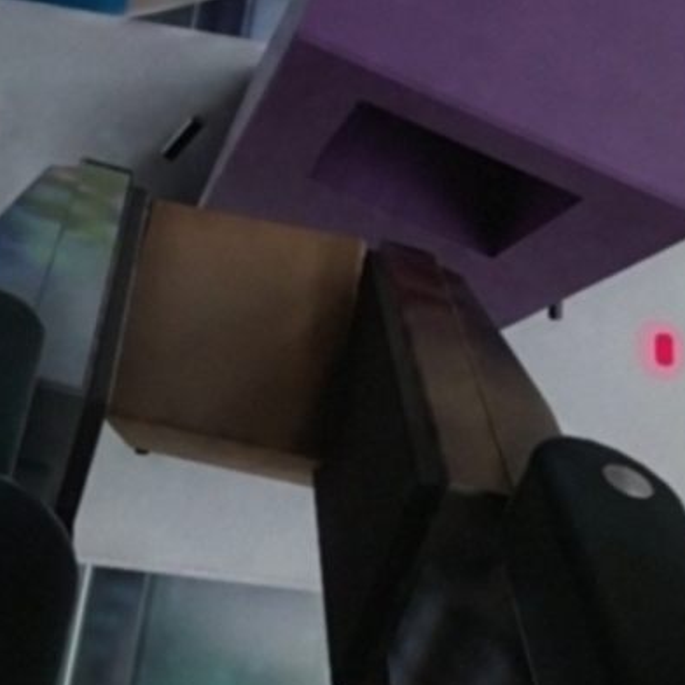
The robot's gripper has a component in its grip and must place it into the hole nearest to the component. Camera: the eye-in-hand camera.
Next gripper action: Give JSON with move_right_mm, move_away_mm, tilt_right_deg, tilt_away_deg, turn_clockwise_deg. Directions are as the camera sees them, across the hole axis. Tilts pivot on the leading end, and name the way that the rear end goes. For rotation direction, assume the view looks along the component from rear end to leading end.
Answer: {"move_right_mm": 12.9, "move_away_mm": -6.2, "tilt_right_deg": -9, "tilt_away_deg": -1, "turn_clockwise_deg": 14}
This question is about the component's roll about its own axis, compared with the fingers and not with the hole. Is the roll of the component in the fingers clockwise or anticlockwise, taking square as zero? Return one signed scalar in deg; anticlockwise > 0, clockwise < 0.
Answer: 14
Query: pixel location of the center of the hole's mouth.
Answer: [432, 186]
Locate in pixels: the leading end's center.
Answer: [261, 250]
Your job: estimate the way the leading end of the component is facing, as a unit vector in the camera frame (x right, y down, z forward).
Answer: [0.22, -0.91, 0.36]
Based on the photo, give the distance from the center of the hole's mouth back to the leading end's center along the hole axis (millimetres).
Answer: 10
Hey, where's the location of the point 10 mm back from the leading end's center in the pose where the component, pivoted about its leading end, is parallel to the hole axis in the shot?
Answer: [223, 346]
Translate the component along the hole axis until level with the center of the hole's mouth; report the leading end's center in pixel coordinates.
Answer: [296, 163]
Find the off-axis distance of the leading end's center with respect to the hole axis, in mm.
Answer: 14
